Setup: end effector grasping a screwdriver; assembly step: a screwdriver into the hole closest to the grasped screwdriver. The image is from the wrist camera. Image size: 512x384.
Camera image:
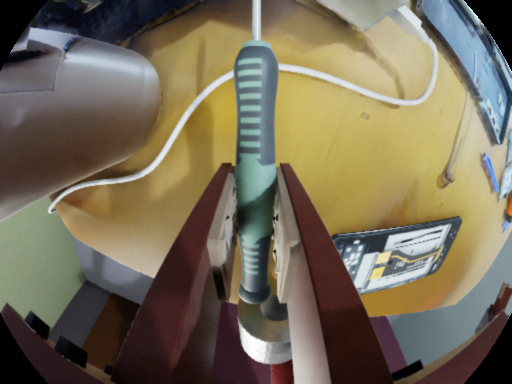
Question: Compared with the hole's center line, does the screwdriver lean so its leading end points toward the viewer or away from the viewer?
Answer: Toward
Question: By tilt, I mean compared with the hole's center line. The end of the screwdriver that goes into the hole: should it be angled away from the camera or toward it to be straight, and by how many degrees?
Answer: Away from the camera, 2.6°
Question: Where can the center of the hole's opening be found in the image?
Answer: (277, 307)
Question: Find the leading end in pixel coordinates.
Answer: (254, 294)
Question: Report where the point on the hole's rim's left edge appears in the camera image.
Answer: (260, 306)
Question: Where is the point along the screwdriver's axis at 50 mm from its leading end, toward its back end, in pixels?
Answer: (255, 192)
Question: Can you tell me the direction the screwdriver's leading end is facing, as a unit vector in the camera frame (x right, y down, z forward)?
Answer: [-0.01, 0.94, 0.35]
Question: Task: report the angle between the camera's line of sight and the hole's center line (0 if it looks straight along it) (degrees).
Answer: 33.2°
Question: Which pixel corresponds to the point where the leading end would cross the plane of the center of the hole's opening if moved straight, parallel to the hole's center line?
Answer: (254, 305)
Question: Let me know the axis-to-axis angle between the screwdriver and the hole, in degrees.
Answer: 2.6°
